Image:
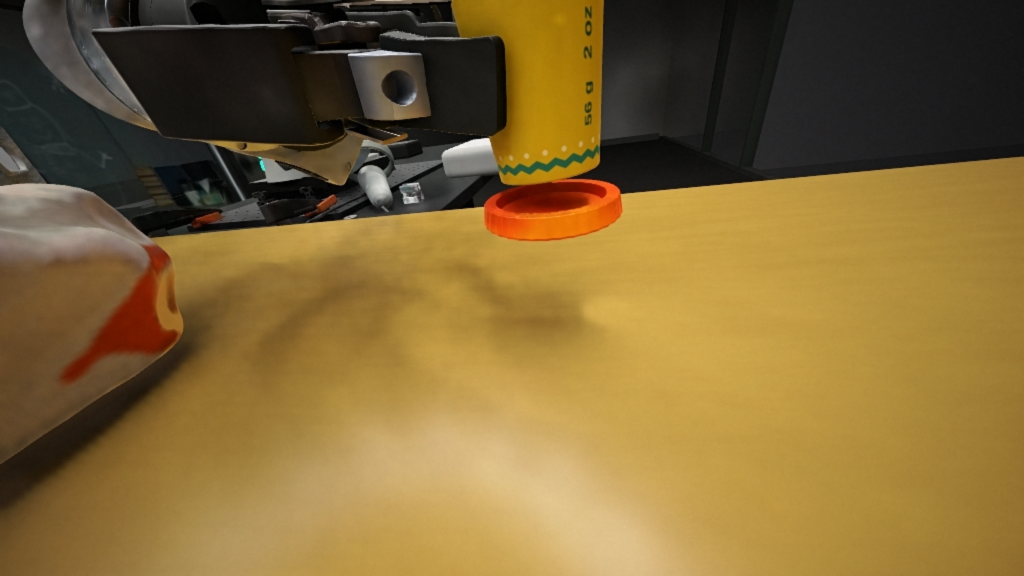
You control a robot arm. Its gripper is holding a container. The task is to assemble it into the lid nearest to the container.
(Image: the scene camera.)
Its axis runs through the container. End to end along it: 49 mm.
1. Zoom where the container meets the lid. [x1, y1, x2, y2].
[410, 0, 760, 350]
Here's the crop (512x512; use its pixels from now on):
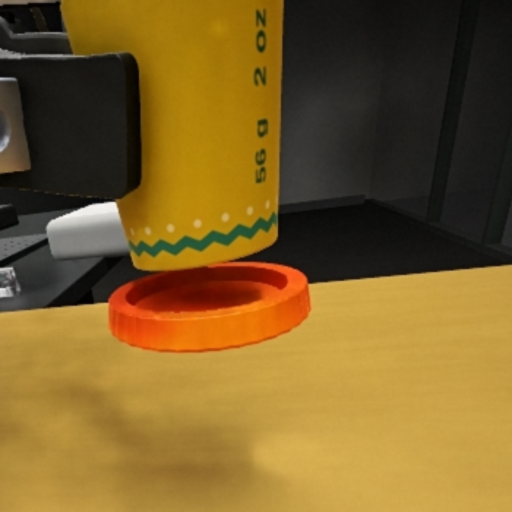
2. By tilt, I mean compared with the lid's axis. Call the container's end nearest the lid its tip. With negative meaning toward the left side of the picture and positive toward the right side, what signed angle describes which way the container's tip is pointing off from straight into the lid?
+4°
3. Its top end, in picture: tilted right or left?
left
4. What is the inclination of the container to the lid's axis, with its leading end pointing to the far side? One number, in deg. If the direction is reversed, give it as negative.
0
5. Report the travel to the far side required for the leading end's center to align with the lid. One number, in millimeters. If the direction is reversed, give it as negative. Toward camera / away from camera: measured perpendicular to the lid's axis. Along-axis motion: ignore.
-2.2
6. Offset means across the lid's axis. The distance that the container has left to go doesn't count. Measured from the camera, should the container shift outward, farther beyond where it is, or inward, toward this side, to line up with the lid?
Inward
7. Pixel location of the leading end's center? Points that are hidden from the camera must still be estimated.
[203, 250]
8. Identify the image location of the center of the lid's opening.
[204, 285]
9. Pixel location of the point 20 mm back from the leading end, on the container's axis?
[191, 156]
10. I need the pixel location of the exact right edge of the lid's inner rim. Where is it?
[286, 276]
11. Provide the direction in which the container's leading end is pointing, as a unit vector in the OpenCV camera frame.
[0.19, 0.85, 0.49]
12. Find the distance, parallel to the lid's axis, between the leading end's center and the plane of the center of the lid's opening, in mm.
7.8 mm
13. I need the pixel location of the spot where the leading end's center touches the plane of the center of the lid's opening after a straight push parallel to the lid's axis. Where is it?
[205, 283]
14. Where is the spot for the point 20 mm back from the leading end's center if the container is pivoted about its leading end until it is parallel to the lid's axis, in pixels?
[197, 155]
